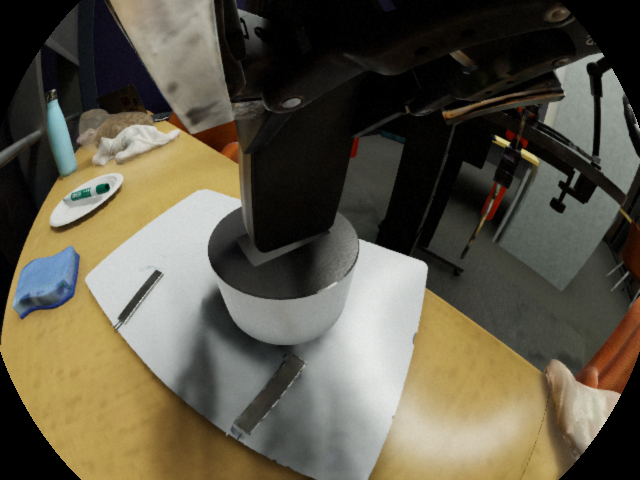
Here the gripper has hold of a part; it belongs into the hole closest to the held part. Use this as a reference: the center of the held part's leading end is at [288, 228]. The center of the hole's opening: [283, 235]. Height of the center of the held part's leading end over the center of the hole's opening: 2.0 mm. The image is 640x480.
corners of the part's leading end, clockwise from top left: [245, 226], [308, 208], [329, 231], [262, 255]
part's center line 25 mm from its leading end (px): [290, 195]
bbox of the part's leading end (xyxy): [245, 208, 329, 255]
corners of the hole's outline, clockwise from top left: [233, 238], [305, 211], [331, 232], [254, 267]
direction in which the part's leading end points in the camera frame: [-0.14, 0.71, 0.69]
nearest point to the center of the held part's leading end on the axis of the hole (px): [283, 232]
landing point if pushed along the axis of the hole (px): [288, 231]

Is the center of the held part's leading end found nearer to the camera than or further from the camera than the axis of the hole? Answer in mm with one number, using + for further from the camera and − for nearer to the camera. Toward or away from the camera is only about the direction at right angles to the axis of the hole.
3.6

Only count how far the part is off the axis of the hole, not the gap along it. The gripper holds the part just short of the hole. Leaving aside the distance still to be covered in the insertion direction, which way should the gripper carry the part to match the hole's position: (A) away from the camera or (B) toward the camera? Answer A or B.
B

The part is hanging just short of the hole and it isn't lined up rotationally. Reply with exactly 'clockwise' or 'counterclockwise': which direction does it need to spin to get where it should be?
counterclockwise

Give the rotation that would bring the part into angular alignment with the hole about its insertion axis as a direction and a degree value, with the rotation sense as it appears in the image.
anticlockwise 4.1 deg

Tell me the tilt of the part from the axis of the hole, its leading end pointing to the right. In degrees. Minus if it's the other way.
-3.4

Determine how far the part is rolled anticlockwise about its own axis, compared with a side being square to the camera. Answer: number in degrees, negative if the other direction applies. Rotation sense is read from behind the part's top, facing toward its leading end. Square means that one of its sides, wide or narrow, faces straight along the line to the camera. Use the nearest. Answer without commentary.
30.7

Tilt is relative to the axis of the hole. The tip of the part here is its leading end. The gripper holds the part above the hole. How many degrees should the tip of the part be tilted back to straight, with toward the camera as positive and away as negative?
+4.3°

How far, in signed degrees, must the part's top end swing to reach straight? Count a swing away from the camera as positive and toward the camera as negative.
+4.3°
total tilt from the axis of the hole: 5.5°
